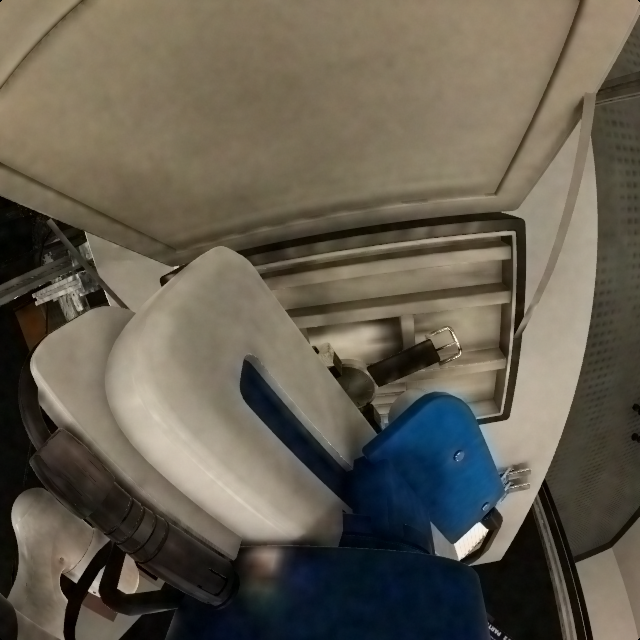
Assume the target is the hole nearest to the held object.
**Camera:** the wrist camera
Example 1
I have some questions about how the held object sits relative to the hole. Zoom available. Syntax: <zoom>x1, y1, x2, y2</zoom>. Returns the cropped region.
<zoom>260, 250, 440, 430</zoom>
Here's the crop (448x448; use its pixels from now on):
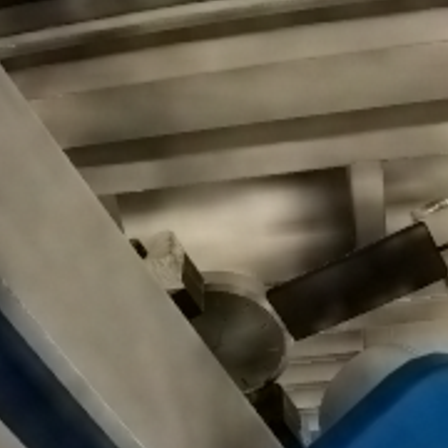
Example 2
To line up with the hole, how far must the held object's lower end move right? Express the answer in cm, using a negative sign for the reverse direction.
0.06
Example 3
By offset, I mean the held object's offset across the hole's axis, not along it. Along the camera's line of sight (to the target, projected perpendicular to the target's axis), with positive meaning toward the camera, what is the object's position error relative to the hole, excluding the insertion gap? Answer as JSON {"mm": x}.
{"mm": -2.1}
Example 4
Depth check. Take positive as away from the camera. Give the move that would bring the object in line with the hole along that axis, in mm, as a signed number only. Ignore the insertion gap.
-2.1
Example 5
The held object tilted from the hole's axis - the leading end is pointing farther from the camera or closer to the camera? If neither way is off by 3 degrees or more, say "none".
none
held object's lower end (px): (221, 326)
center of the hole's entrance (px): (232, 253)
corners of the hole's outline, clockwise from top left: (95, 196), (349, 165), (362, 305), (129, 327)
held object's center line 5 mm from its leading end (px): (219, 338)
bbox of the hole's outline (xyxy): [95, 165, 362, 327]
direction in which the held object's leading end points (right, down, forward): [0.19, -0.43, 0.88]
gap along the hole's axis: 3.13 cm
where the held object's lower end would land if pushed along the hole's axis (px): (229, 259)
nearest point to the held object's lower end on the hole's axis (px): (225, 319)
